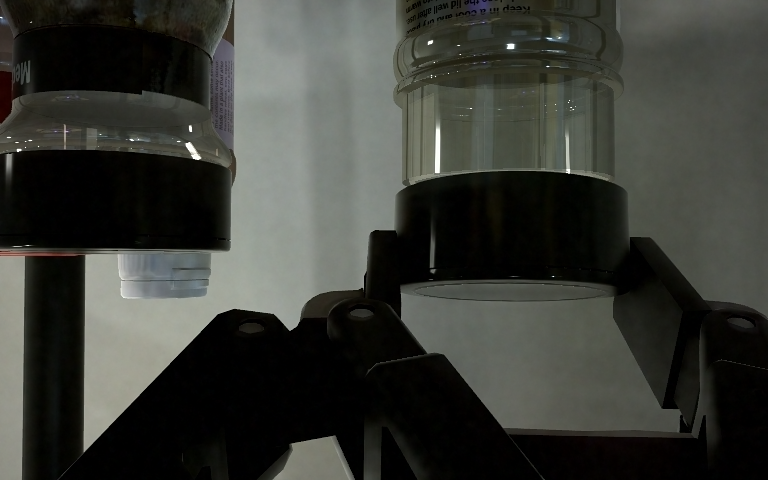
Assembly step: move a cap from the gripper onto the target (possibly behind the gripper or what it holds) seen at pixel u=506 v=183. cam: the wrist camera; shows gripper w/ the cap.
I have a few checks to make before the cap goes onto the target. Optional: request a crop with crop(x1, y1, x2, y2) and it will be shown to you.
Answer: crop(360, 0, 740, 380)
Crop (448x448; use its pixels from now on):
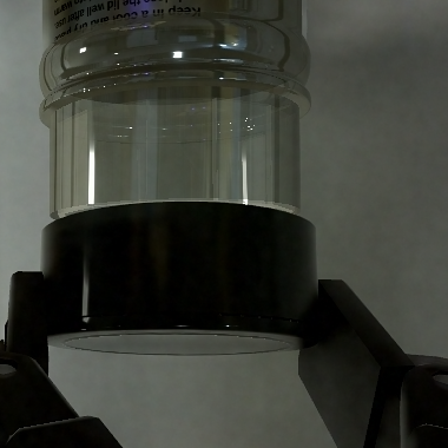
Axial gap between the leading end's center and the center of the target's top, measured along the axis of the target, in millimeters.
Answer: 4.5 mm
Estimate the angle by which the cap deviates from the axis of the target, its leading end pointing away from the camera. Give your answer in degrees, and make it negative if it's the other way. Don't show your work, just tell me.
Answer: +7
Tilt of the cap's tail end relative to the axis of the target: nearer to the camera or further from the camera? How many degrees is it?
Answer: nearer, 7°
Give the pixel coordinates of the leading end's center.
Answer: [174, 235]
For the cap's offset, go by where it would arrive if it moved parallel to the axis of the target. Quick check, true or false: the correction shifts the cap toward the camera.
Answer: False
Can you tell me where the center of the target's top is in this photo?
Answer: [172, 216]
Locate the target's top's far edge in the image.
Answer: [172, 228]
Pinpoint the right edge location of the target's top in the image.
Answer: [293, 213]
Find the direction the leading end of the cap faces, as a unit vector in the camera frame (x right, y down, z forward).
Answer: [0.03, -0.99, 0.17]
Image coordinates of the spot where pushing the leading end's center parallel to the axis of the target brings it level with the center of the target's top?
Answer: [174, 213]
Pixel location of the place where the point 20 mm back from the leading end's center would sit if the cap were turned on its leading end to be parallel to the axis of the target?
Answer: [175, 335]
